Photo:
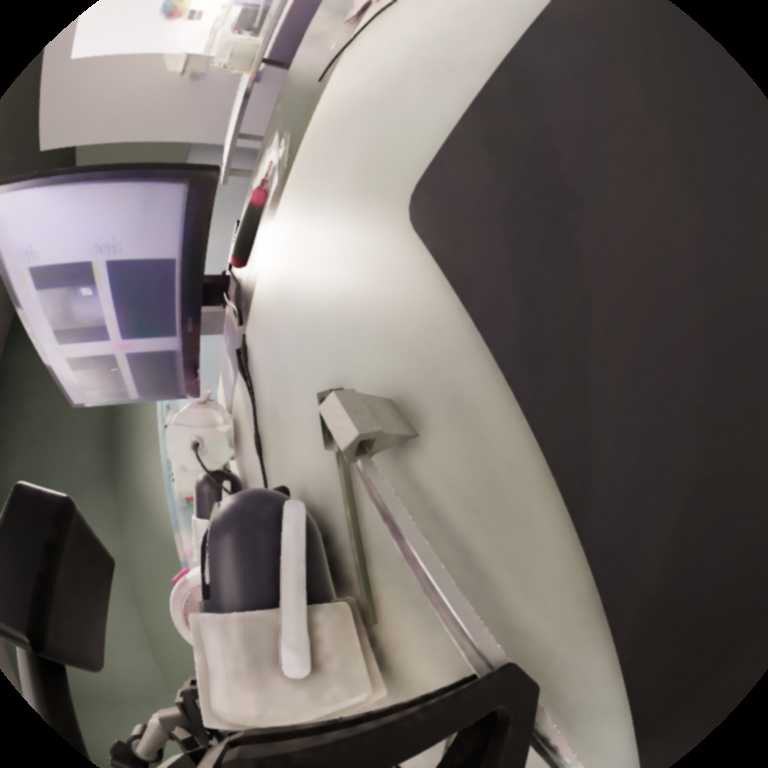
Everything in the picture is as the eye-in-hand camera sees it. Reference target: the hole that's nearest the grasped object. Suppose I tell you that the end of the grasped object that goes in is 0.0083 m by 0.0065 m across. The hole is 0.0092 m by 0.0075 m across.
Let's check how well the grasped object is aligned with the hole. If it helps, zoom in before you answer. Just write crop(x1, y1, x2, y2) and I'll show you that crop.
crop(320, 420, 420, 520)
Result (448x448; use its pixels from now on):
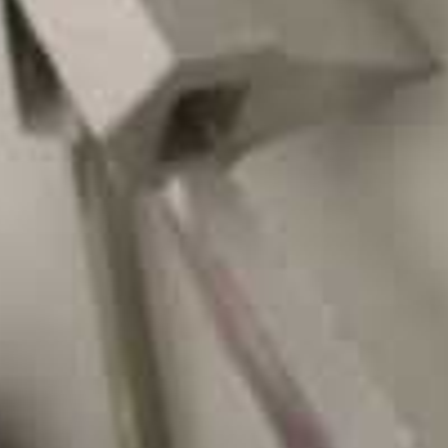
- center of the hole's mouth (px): (202, 122)
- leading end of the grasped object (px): (190, 187)
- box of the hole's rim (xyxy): [151, 78, 254, 165]
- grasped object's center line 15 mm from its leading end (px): (267, 320)
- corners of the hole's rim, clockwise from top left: (177, 93), (254, 78), (224, 149), (151, 165)
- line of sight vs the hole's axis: 58 degrees
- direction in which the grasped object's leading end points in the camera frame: [-0.46, -0.61, 0.64]
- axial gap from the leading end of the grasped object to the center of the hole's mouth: 0.0009 m
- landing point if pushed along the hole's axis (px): (185, 179)
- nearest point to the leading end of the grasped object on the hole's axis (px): (207, 130)

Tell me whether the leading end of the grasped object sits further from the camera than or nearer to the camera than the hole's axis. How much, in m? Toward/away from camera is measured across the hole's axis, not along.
0.0068 m further

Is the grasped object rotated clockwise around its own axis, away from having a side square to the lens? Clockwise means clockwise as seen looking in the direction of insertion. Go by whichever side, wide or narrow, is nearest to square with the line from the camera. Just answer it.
yes

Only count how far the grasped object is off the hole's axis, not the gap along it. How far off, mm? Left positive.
3.9 mm

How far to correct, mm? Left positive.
-3.9 mm
